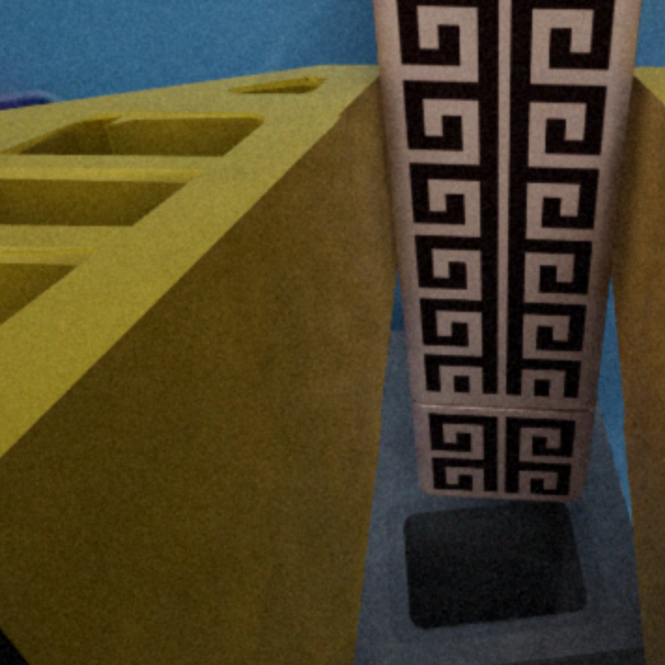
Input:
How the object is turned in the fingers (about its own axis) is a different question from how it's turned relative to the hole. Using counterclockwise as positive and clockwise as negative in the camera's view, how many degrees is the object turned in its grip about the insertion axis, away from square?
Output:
-3°
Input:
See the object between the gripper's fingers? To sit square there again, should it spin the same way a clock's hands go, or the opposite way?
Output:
It should spin the opposite way to a clock's hands, by 3°.
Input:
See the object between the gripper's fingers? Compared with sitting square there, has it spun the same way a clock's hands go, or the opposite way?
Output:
It has spun the same way as a clock's hands, by 3°.
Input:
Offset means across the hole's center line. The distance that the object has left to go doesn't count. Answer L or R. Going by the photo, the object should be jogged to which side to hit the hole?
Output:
L
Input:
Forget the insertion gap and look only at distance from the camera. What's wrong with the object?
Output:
Too far from the camera.
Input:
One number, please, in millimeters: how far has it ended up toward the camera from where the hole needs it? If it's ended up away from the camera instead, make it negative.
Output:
-2.3 mm
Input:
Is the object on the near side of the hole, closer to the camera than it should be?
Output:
No
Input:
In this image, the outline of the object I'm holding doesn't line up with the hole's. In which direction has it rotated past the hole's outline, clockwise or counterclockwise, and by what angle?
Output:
Clockwise, 11°.
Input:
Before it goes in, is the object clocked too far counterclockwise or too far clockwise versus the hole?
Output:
clockwise
